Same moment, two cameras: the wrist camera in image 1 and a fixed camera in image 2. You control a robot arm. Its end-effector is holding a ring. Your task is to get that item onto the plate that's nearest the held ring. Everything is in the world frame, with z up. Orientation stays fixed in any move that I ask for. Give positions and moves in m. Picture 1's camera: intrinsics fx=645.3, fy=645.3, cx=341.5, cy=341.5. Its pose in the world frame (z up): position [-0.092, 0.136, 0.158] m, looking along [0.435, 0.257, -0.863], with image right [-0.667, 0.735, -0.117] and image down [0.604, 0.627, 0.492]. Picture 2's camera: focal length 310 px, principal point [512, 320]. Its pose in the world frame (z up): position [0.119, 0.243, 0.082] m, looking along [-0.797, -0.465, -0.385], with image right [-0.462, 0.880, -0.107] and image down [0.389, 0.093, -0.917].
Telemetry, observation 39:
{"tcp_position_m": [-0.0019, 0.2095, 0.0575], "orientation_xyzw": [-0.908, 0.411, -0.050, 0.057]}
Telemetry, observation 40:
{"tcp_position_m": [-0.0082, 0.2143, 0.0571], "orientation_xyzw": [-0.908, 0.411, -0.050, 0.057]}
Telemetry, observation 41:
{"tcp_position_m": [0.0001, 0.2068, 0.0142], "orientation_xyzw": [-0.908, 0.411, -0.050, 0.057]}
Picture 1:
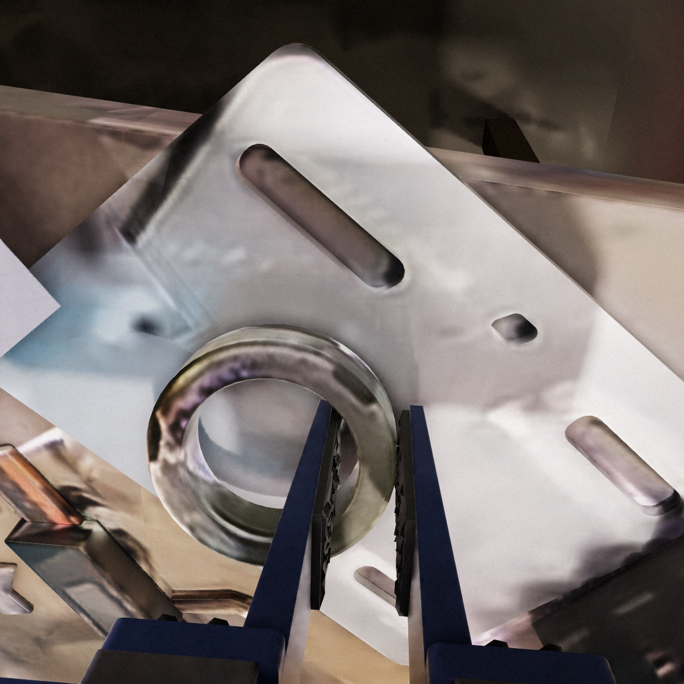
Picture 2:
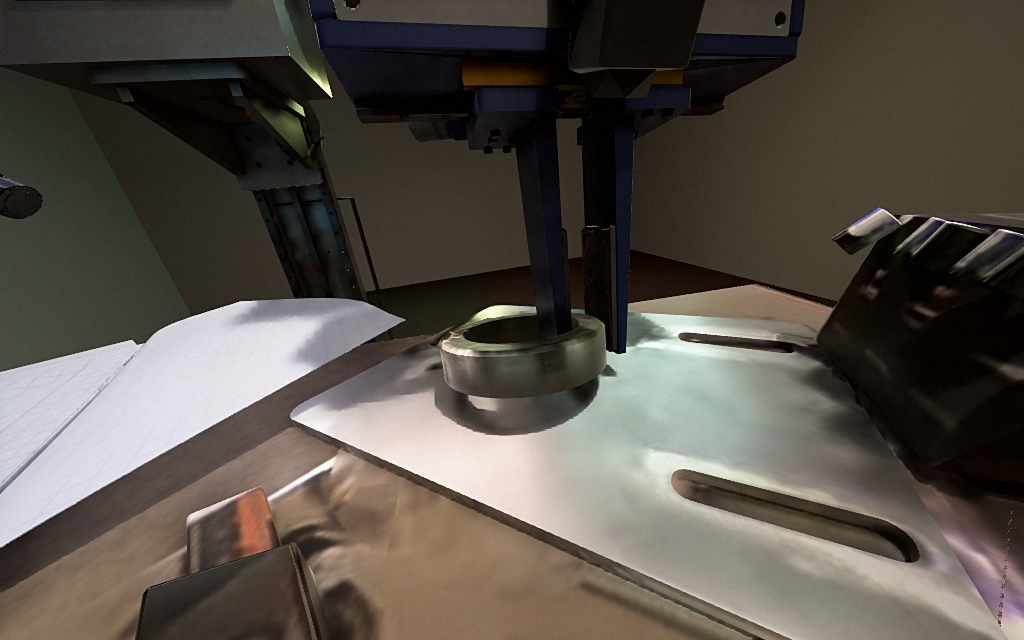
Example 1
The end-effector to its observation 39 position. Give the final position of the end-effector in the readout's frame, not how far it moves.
[-0.0019, 0.2095, 0.0575]

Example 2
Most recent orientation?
[-0.908, 0.411, -0.050, 0.057]

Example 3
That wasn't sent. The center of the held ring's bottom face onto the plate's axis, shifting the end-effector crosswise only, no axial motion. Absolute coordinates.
[-0.0170, 0.2253, 0.0142]
